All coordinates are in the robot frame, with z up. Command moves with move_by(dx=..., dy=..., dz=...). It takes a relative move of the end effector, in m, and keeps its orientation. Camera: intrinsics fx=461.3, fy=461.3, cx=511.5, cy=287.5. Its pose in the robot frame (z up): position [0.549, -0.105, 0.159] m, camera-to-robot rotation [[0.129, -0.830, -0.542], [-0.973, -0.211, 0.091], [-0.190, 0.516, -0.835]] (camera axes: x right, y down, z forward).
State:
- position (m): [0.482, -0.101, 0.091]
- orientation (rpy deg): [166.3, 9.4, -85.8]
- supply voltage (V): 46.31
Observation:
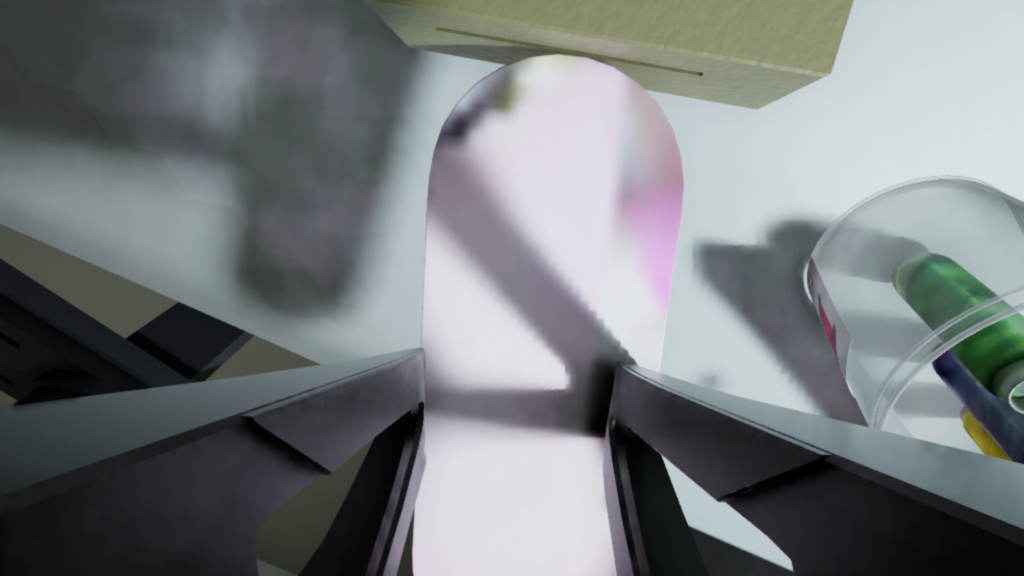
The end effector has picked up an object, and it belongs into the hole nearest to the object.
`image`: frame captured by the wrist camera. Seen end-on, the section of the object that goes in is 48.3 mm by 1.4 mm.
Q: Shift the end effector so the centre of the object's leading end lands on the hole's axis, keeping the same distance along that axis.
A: move_by(dx=0.000, dy=0.000, dz=0.000)
